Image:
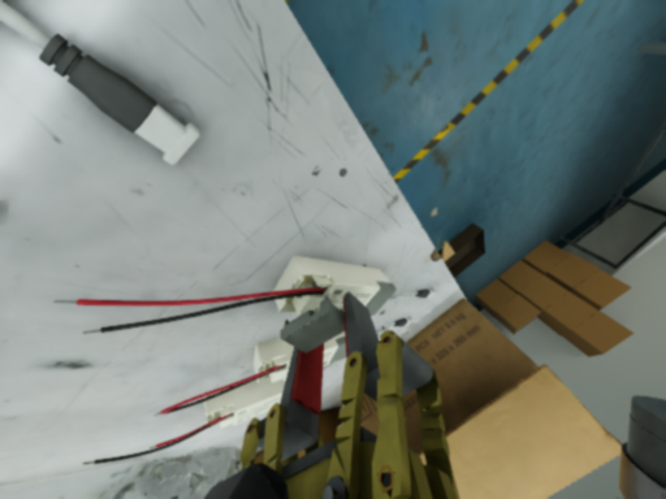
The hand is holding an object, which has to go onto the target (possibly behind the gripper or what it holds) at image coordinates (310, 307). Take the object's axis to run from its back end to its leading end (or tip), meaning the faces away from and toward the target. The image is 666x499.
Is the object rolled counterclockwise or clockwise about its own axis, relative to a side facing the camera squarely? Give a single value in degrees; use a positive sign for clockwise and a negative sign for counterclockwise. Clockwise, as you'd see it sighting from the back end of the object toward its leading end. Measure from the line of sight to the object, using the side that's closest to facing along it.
-31
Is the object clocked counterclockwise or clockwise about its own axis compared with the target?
Clockwise
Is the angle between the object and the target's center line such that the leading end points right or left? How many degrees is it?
13 deg right
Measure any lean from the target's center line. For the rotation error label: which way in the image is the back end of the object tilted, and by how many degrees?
Left, 13°
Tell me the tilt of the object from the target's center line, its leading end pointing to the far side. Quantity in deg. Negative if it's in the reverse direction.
11
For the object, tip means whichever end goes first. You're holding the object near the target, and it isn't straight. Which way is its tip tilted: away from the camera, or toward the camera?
away
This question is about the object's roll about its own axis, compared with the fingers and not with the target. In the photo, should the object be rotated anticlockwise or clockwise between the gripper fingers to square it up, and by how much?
It should be rotated 8° anticlockwise between the fingers.
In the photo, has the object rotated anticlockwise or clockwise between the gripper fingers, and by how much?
It has rotated 8° clockwise between the fingers.
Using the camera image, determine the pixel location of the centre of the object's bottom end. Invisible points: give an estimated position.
(314, 314)
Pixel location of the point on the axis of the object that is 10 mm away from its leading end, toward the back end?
(316, 325)
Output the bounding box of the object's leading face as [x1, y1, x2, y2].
[285, 293, 342, 332]
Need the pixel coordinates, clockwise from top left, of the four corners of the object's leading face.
(285, 319), (325, 293), (342, 308), (304, 332)
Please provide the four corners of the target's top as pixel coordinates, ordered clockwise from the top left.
(309, 297), (323, 297), (311, 315), (297, 316)
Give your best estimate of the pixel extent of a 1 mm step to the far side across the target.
0.7
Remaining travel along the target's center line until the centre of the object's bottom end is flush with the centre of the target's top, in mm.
8 mm
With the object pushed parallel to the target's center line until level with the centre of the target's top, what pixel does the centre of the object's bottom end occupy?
(310, 305)
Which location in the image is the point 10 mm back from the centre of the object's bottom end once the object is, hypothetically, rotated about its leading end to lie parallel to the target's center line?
(320, 325)
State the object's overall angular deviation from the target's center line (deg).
17
